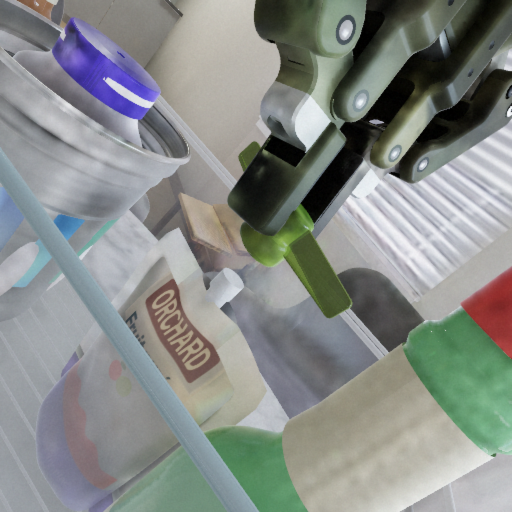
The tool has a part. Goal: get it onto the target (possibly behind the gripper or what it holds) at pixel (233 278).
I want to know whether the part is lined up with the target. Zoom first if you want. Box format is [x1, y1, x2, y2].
[180, 200, 320, 340]
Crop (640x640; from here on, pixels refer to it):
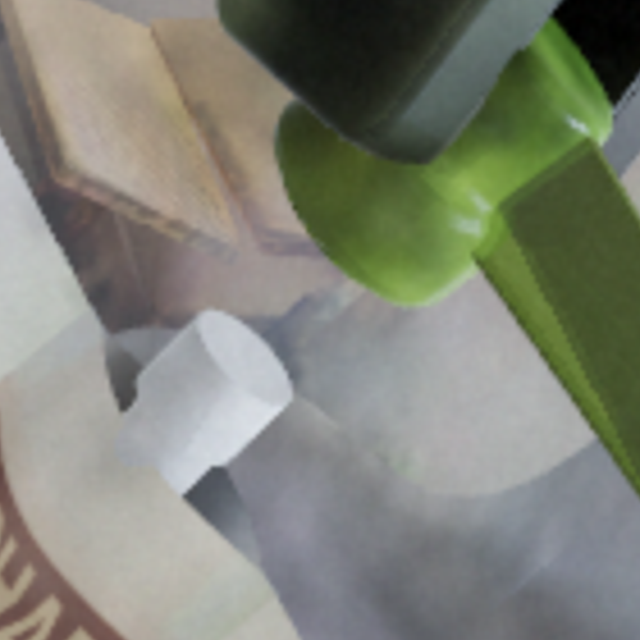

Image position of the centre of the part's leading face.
(339, 219)

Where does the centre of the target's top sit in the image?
(246, 357)

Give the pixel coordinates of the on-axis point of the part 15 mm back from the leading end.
(498, 100)

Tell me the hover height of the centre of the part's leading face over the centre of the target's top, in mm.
14 mm

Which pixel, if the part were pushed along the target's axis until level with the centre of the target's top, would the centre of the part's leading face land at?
(212, 346)

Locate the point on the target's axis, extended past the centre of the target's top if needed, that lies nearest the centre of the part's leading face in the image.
(371, 234)

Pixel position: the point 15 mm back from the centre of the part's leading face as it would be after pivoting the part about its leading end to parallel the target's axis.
(484, 76)

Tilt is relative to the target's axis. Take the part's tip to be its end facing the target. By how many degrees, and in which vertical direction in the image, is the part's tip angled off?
7° up

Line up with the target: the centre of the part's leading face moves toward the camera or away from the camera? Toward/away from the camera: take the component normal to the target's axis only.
away

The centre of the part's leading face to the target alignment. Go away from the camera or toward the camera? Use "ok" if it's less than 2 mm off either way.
away

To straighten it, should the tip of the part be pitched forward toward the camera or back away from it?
The tip should be pitched forward toward the camera.
